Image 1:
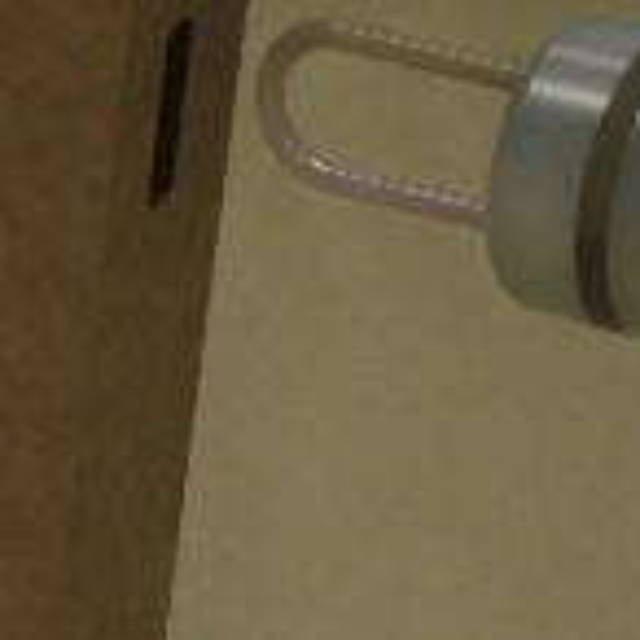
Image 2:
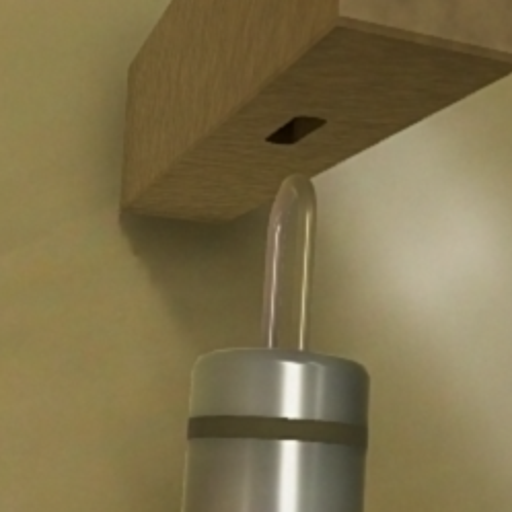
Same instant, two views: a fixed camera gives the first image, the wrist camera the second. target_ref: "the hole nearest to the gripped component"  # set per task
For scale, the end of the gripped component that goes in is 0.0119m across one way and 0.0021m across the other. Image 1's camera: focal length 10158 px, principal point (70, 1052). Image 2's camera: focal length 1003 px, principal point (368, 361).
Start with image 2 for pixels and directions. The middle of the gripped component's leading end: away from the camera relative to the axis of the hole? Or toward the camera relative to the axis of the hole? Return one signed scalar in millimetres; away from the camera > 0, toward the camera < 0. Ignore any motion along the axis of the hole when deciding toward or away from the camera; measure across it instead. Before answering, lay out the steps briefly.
Image 2: leading end at (294, 175), hole at (294, 131)
Image 1: leading end at (255, 87), hole at (170, 113)
Let g be the gap along the axis, d the offset away from image 2's camera, and s the offset to the right in image 2
s ≈ 0.3 mm
In image 2 it looks 4.8 mm out along the axis: 0.97 g + 0.26 d = 4.8
In image 1 it looks -3.2 mm across the axis (down is positive): 0.69 d - 0.72 s = -3.2
Solving: g = 6.1 mm, d = -4.3 mm
So: -4.3
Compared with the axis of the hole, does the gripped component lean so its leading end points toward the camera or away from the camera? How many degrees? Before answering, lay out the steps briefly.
If it were straight, the gripped component would be seen about 77° from end-on
It's seen about 72° from end-on
Its rear end leans 77 - 72 = 5° toward the camera, so its leading end points away from the camera
So: Away, 5 degrees
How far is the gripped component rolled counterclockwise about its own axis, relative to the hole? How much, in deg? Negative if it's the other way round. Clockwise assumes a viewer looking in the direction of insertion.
-1
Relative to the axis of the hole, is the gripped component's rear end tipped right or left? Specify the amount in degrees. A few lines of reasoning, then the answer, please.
Leading end at (294, 175)
20 mm back along its center line: (283, 354)
If it were straight, that would be at (284, 356)
The difference has a component of 1.2 px left
At about 9.23 px/mm, that's 1.2 / 9.23 = 0.1 mm
Its rear end leans asin(0.1 / 20) = 0° that way
So: 0 degrees
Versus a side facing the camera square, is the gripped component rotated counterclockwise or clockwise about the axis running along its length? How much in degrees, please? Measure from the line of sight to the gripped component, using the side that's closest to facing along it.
Clockwise, 20 degrees
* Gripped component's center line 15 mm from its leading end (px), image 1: (465, 138)
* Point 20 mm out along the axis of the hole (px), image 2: (284, 303)
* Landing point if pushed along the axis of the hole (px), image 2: (297, 120)
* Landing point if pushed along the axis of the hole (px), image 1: (169, 59)
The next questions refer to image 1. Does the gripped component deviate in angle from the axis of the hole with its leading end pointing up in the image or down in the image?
Down
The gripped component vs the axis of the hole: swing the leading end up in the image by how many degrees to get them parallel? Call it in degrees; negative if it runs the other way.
4
